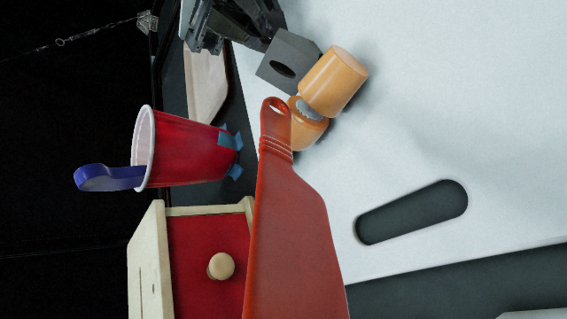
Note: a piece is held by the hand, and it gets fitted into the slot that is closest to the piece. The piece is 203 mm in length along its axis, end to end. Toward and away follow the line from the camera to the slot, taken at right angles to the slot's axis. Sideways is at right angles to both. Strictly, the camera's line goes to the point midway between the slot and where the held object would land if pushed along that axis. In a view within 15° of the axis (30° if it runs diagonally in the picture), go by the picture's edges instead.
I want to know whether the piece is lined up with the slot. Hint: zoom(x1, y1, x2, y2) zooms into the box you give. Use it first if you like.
zoom(180, 20, 350, 190)
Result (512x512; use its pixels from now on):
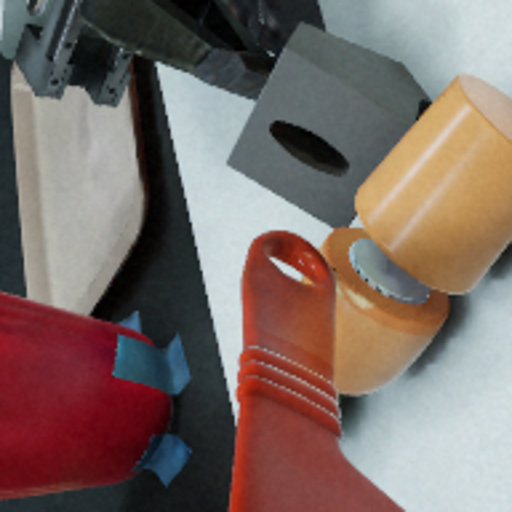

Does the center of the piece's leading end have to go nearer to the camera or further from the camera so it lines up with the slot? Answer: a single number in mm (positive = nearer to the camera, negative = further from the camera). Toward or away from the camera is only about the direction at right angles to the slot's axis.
10

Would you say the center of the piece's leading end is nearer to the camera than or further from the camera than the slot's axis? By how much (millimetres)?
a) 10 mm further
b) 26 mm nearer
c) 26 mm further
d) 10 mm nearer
a

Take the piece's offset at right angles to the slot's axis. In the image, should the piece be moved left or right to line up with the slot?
Left

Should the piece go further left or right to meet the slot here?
left

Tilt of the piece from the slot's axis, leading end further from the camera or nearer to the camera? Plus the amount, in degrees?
Further, 9.1°

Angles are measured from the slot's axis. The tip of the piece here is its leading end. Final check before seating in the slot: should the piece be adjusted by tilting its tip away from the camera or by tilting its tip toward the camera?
It should be adjusted by tilting its tip 9.1° toward the camera.
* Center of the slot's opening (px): x=309, y=149
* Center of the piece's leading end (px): x=289, y=244
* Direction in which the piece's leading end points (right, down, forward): [-0.05, -0.57, 0.82]
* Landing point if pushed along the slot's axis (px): x=312, y=187
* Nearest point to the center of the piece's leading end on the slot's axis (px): x=285, y=203
